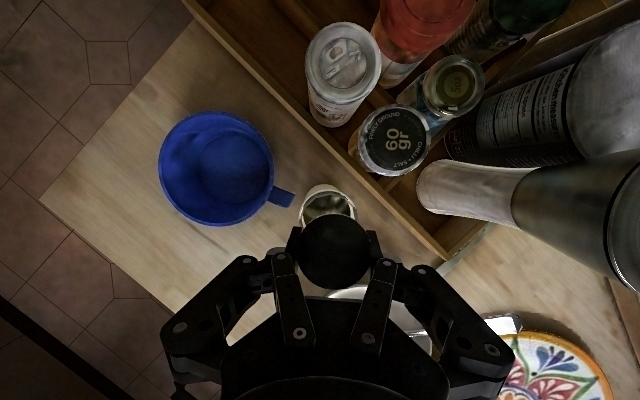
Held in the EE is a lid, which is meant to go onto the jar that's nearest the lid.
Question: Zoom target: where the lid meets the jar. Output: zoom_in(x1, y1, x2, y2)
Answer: zoom_in(230, 130, 420, 320)
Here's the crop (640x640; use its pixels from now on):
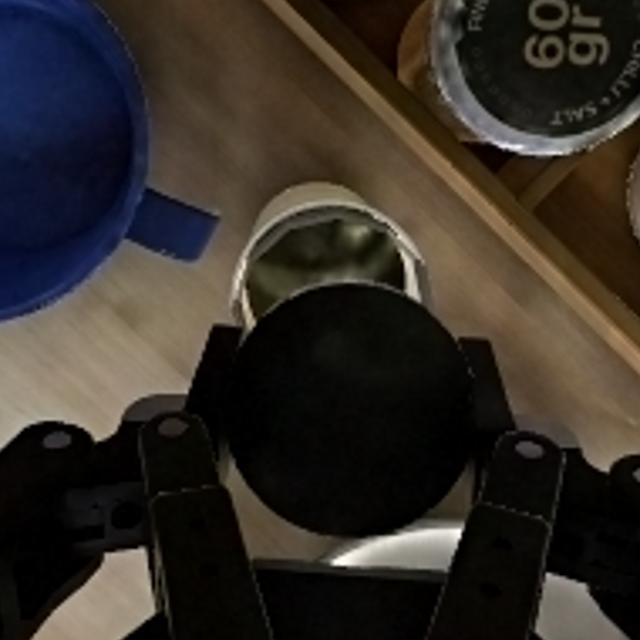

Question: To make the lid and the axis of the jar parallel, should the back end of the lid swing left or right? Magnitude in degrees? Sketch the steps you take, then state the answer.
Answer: Leading end at (348, 397)
10 mm back along its center line: (349, 406)
If it were straight, that would be at (352, 412)
The difference has a component of 1.6 px left
At about 4.9 px/mm, that's 1.6 / 4.9 = 0.3 mm
Its back end leans asin(0.3 / 10) = 2° that way, so its leading end points right
=> 2° right

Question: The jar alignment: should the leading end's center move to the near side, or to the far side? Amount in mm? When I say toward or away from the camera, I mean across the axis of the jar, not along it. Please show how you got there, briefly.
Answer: Leading end at (348, 397), jar at (334, 314)
Gap along the axis ≈ 6.8 mm
Pushed straight on, it lands at (346, 387)
Its miss has a component of 74.0 px to the far side
Scale that way ≈ 4.37 px/mm
Offset = 74.0 / 4.37 = 16.9 mm
=> 16.9 mm to the near side
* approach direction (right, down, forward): [-0.02, -0.13, 0.99]
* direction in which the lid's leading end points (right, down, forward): [0.04, -0.01, 1.00]
